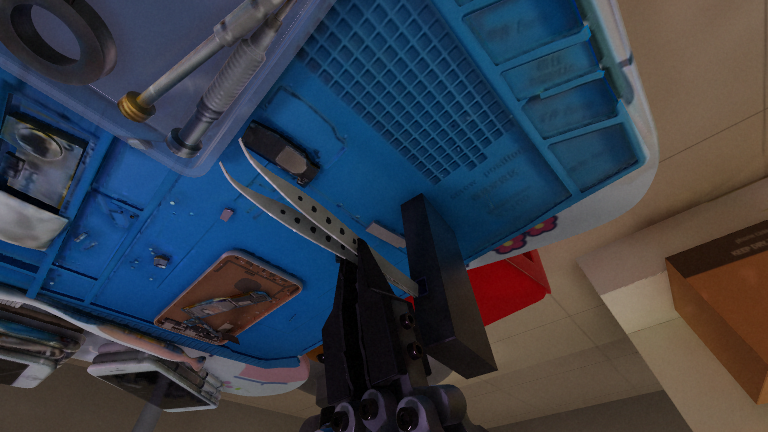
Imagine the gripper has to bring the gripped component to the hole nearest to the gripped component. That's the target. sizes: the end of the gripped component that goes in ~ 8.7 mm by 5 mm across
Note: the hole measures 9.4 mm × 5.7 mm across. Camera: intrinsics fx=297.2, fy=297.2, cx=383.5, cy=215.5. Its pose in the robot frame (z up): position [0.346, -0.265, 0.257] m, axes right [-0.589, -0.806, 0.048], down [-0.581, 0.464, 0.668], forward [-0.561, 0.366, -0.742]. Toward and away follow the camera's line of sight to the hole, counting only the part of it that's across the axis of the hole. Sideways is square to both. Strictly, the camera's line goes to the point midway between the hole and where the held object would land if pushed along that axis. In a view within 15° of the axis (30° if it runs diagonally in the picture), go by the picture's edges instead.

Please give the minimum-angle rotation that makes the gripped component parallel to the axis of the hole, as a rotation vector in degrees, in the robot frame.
[0, -2, -6]
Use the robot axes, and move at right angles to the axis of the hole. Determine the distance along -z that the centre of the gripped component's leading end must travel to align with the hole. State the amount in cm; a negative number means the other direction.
0.4
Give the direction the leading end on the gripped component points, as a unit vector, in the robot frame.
[-0.99, -0.11, 0.03]
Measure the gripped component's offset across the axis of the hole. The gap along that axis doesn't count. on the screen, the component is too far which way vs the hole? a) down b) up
a
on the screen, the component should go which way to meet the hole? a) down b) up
b
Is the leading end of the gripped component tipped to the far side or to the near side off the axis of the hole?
Near side
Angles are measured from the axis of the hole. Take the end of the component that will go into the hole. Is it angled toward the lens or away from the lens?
Toward the lens
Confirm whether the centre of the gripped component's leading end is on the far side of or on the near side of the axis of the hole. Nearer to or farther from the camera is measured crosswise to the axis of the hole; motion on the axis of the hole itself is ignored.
Near side
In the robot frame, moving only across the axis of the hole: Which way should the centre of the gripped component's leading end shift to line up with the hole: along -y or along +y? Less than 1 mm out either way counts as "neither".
-y
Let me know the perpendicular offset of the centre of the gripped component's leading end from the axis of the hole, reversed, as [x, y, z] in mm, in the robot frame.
[0.0, -1.9, -3.6]
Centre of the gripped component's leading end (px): (416, 290)
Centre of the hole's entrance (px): (421, 286)
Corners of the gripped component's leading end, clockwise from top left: (413, 285), (418, 283), (418, 296), (414, 298)
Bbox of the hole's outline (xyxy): [416, 277, 427, 296]
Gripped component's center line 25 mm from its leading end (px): (384, 269)
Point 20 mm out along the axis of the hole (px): (401, 269)
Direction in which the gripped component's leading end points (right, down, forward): [0.67, 0.55, 0.50]
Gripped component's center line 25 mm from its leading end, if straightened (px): (389, 268)
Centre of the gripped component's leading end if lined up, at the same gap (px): (418, 283)
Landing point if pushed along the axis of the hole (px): (419, 293)
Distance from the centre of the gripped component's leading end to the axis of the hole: 0.4 cm
